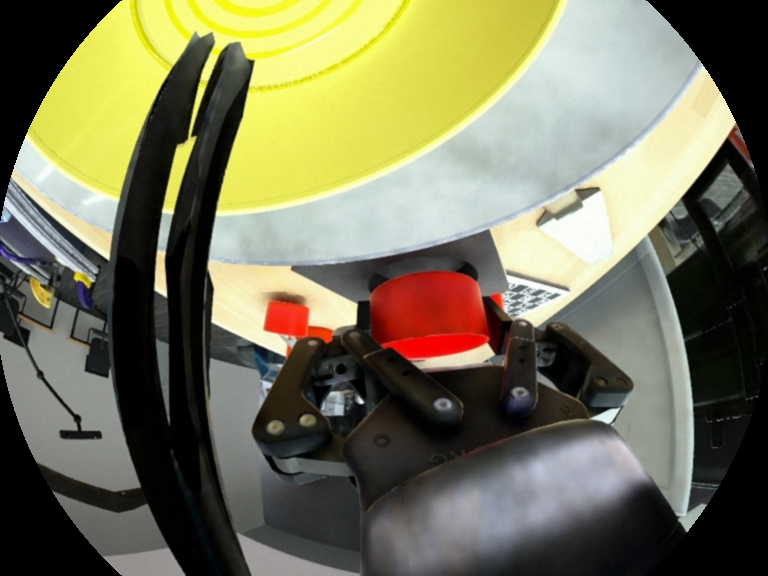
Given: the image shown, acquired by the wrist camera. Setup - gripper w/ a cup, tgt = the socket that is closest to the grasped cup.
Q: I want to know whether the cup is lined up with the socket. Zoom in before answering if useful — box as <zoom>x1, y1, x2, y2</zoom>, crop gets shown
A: <zoom>300, 180, 500, 380</zoom>
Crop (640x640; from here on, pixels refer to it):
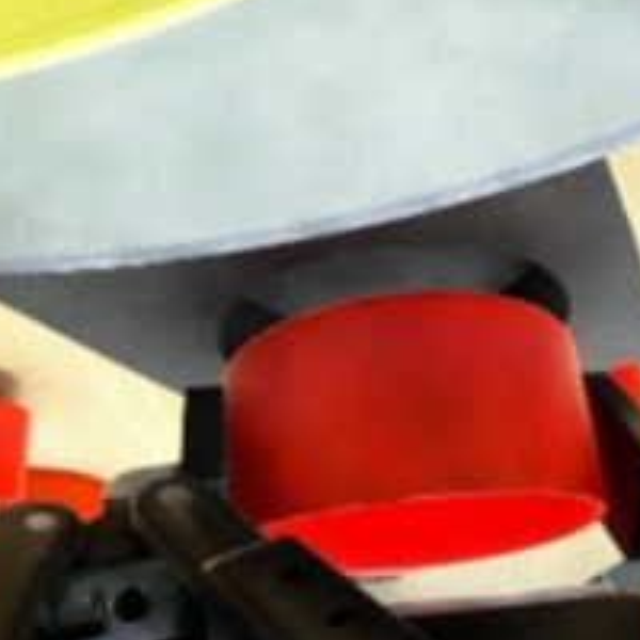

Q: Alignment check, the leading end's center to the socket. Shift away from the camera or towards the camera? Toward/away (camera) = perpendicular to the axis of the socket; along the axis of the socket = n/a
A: Away
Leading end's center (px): [397, 366]
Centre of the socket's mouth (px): [394, 336]
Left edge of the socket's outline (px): [220, 355]
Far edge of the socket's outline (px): [401, 398]
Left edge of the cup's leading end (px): [228, 385]
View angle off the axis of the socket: 65°
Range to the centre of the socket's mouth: 18.6 cm
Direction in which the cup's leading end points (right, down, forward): [-0.05, -0.91, 0.41]
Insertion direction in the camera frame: [-0.04, -0.91, 0.42]
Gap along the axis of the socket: 11 mm
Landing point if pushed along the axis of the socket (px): [392, 316]
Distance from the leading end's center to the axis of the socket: 10 mm
